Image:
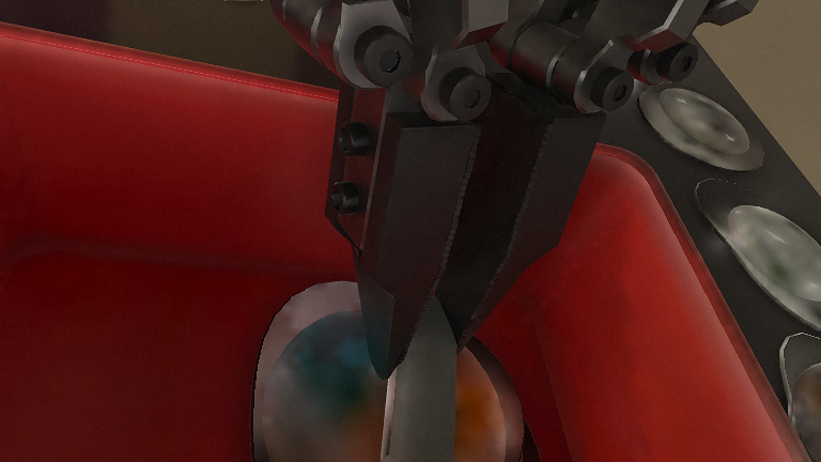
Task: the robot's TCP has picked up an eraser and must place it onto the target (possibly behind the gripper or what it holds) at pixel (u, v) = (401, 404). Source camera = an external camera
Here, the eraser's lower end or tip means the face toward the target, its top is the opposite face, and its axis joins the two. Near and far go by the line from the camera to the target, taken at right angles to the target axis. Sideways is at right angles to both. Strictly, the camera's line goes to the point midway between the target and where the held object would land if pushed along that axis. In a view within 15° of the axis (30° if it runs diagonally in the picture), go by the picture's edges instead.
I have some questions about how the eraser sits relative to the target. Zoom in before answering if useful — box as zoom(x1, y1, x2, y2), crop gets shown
zoom(300, 172, 590, 462)
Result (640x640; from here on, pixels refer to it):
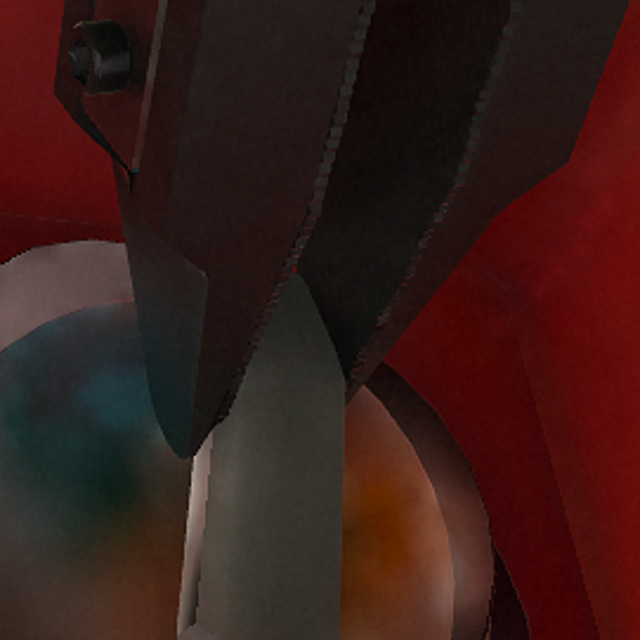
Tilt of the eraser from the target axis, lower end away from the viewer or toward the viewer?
Away
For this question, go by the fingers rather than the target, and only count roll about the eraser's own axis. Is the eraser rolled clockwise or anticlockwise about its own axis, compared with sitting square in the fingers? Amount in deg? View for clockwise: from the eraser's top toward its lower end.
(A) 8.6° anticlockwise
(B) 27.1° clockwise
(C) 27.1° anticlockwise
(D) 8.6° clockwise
B
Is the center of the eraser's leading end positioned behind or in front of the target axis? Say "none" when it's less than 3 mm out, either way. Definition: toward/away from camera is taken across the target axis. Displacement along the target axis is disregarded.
none
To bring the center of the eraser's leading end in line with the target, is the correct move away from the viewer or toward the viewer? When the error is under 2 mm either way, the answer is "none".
none
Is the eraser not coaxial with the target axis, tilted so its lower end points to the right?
No
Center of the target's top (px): [223, 512]
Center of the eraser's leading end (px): [251, 474]
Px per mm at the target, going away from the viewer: 9.0
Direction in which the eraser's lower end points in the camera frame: [-0.35, 0.53, 0.77]
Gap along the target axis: 9 mm
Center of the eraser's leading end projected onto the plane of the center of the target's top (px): [223, 515]
